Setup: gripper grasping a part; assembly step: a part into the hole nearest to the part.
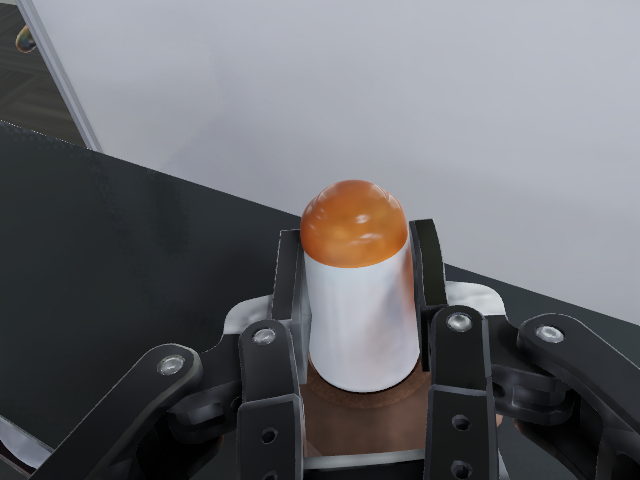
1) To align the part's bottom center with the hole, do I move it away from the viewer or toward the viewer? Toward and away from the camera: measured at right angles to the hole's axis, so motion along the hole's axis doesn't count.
Away

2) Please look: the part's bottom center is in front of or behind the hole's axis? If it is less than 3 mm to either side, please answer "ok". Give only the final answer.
In front

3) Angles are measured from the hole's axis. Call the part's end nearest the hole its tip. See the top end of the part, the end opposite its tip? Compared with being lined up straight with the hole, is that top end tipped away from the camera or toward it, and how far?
Away from the camera, 9.6 degrees.

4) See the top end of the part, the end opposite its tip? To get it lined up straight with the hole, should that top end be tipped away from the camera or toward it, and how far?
Toward the camera, 9.6 degrees.
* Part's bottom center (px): (365, 354)
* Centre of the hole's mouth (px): (364, 342)
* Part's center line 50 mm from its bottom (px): (352, 224)
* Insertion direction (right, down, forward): [0.10, 0.69, 0.71]
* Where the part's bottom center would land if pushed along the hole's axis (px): (365, 361)
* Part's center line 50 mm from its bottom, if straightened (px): (356, 245)
